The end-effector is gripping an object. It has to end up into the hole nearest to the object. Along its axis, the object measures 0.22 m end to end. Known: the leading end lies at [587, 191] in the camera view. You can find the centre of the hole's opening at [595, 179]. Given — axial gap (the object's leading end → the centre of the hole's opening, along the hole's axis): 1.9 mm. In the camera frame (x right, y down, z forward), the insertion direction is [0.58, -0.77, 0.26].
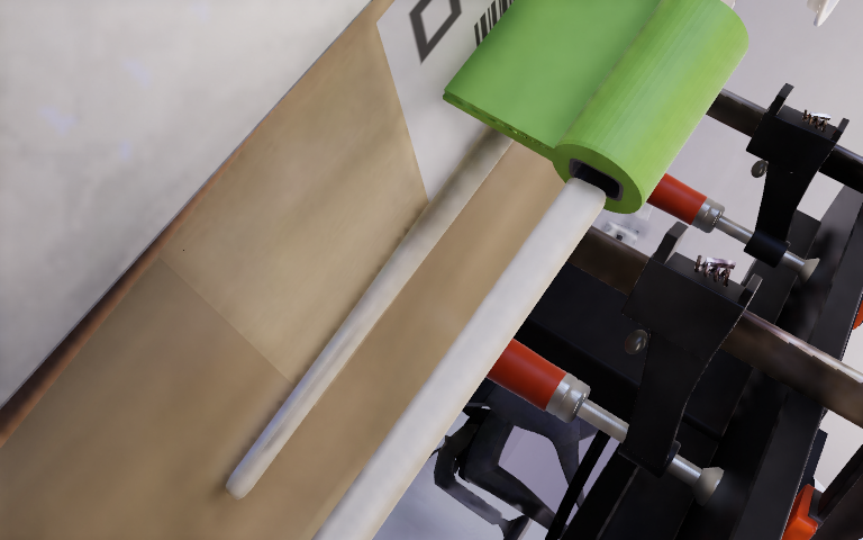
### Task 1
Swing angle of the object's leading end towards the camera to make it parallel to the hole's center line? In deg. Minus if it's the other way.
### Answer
+12

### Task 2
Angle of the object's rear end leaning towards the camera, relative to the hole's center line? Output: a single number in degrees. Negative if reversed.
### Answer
+12
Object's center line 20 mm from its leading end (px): [510, 302]
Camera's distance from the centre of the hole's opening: 11.4 cm
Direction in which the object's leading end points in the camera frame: [0.54, -0.70, 0.46]
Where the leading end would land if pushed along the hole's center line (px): [595, 180]
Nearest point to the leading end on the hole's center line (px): [588, 190]
